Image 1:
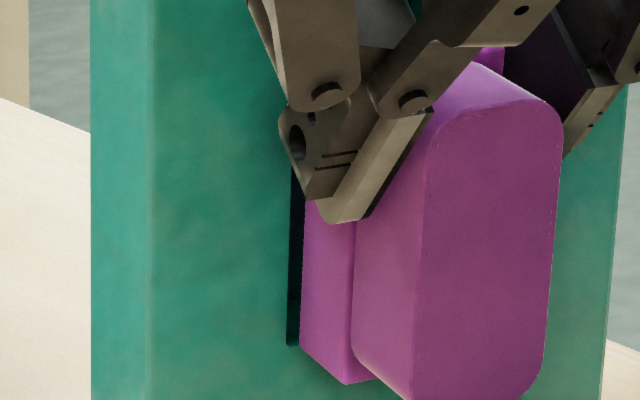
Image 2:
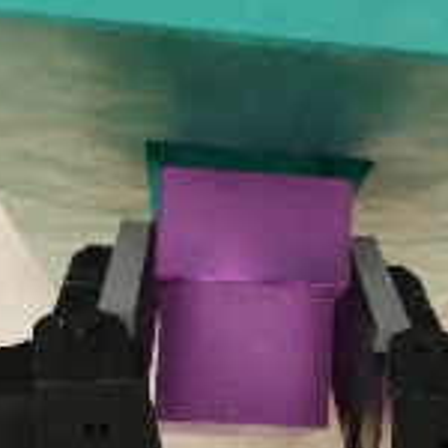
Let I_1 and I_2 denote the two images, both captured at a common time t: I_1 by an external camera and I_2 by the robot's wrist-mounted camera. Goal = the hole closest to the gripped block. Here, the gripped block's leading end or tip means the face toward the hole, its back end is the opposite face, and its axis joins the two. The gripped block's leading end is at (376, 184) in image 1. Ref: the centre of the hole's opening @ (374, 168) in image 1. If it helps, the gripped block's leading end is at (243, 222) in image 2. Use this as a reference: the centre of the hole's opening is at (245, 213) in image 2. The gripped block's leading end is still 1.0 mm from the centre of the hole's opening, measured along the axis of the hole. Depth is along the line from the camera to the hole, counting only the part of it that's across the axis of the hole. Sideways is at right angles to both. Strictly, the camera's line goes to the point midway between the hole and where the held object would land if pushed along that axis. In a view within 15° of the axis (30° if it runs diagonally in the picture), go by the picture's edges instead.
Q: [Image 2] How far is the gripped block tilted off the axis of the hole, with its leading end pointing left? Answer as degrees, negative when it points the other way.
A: 0.7
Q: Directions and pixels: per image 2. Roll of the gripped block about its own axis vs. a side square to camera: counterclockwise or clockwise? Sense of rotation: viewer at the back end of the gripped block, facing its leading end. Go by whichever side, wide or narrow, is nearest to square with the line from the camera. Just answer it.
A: clockwise
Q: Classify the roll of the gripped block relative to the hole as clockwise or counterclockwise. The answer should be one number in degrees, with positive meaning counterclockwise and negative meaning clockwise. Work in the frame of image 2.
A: 0.0
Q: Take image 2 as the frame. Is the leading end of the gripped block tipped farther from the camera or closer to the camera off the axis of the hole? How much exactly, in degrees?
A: closer, 1.3 deg
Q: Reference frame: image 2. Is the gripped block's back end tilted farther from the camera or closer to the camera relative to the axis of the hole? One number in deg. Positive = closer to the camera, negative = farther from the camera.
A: -1.3
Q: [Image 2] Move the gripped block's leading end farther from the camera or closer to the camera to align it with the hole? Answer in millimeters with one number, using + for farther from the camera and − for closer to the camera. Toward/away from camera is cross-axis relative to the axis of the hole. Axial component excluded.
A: -2.8
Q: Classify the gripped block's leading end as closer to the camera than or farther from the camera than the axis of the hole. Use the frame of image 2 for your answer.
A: farther
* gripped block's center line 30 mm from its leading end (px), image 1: (459, 243)
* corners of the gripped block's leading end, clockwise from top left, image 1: (312, 34), (456, 16), (434, 321), (298, 348)
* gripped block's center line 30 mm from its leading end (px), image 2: (236, 380)
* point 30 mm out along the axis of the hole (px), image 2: (236, 373)
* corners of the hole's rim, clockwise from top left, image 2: (144, 139), (376, 160), (313, 262), (153, 250)
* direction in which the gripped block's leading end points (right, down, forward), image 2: [0.04, -0.98, 0.17]
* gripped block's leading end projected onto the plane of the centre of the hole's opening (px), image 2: (244, 217)
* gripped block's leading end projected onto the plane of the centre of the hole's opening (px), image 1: (373, 182)
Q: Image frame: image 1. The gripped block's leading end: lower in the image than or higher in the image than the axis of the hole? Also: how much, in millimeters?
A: lower, 2.3 mm
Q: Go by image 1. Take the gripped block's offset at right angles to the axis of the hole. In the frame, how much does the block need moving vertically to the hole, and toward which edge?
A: 2.3 mm, toward the top edge
